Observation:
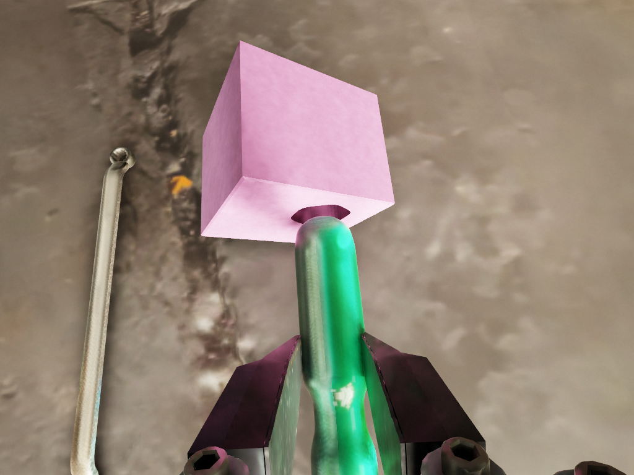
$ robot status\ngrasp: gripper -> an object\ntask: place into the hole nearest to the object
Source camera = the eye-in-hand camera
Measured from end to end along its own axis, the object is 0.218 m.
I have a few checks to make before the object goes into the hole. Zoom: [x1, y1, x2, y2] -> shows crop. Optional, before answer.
[160, 140, 430, 410]
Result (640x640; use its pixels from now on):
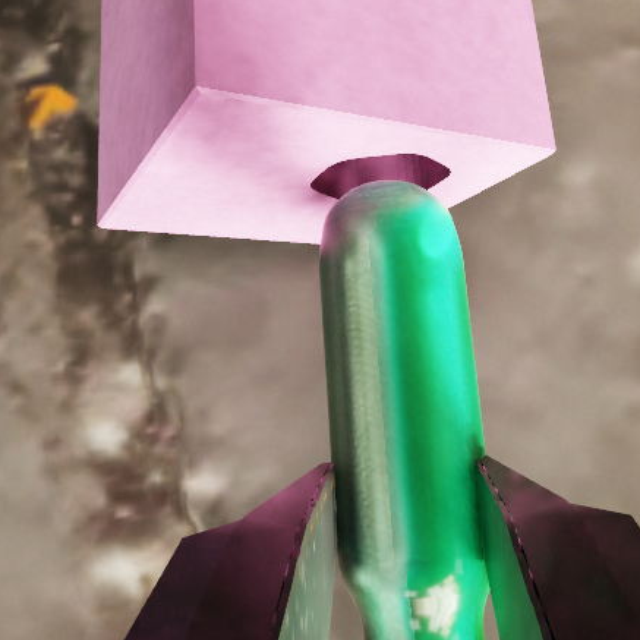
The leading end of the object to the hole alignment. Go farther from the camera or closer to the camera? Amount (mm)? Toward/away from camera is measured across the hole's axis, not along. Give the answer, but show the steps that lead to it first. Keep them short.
Leading end at (382, 184), hole at (380, 179)
Gap along the axis ≈ 1.7 mm
Pushed straight in, it lands at (381, 174)
Its miss has a component of 4.7 px closer to the camera
Scale that way ≈ 2.24 px/mm
Offset = 4.7 / 2.24 = 2.1 mm
So: farther, 2.1 mm
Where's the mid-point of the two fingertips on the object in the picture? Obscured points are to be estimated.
(404, 479)
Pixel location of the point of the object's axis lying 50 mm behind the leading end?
(413, 532)
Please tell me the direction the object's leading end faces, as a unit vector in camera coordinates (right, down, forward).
[-0.08, -0.96, 0.27]
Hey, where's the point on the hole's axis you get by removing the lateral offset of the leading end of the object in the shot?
(381, 189)
